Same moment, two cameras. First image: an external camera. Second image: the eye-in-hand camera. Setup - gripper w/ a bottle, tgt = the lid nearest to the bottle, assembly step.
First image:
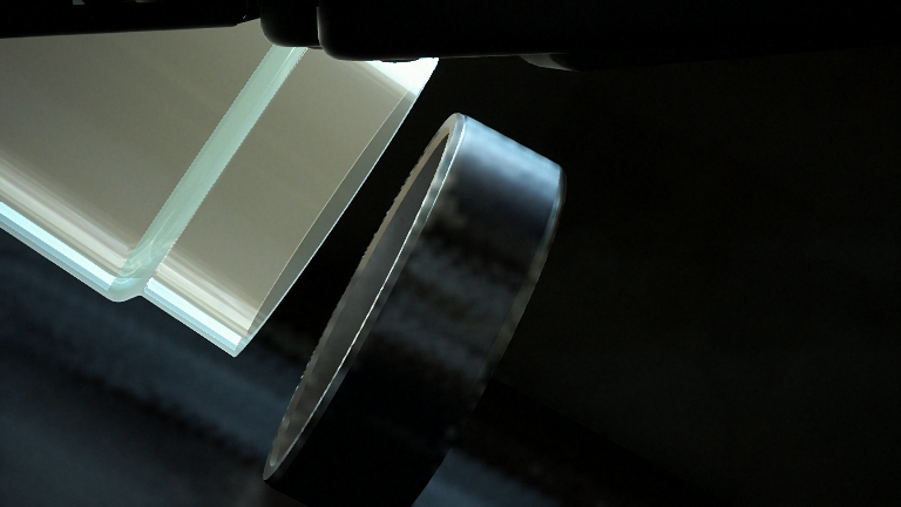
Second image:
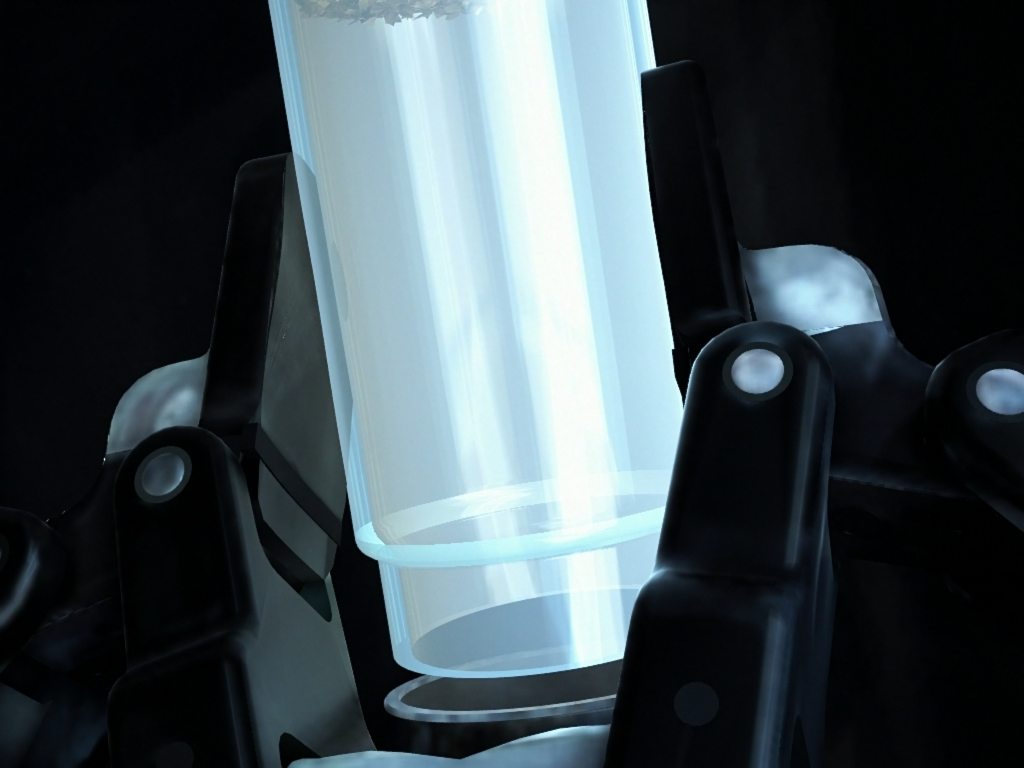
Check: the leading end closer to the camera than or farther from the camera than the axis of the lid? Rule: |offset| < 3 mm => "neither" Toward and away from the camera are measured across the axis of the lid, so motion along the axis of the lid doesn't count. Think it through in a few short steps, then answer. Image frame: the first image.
The first image: leading end at [336, 206], lid at [359, 296]
The second image: leading end at [554, 627], lid at [561, 672]
Let g be the gap along the axis, d the offset away from the first image's camera, and s the offset downward in the first image
s ≈ -7.2 mm
In the first image it looks 6.6 mm out along the axis: 1.0 g + 0.08 d = 6.6
In the second image it looks 0.0 mm across the axis (right is positive): 1.0 d + 0.08 s = 0.0
Solving: g = 6.6 mm, d = 0.6 mm
Answer: neither
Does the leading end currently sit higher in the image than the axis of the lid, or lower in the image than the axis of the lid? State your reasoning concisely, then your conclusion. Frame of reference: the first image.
Leading end at [336, 206], lid at [359, 296]
Gap along the axis ≈ 6.6 mm
Pushed straight in, it lands at [391, 235]
Its miss has a component of 68.0 px up in the image
Scale that way ≈ 9.43 px/mm
Offset = 68.0 / 9.43 = 7.2 mm
Answer: higher
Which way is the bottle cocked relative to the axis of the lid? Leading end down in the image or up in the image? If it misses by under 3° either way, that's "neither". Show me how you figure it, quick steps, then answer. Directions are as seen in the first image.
Leading end at [336, 206]
20 mm back along its center line: [179, 98]
If it were straight, that would be at [168, 116]
The difference has a component of 21.4 px up in the image
At about 9.54 px/mm, that's 21.4 / 9.54 = 2.2 mm
Its back end leans asin(2.2 / 20) = 6° that way, so its leading end points down in the image
Answer: down
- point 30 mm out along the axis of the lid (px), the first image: [106, 162]
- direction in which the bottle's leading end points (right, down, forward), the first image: [0.82, 0.56, 0.11]
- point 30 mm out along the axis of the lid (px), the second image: [525, 432]
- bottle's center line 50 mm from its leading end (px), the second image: [487, 207]
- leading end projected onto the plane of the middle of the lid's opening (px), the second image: [562, 683]
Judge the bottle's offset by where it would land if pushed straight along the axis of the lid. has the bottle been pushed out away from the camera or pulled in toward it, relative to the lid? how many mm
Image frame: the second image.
pulled in toward the camera, 7.2 mm
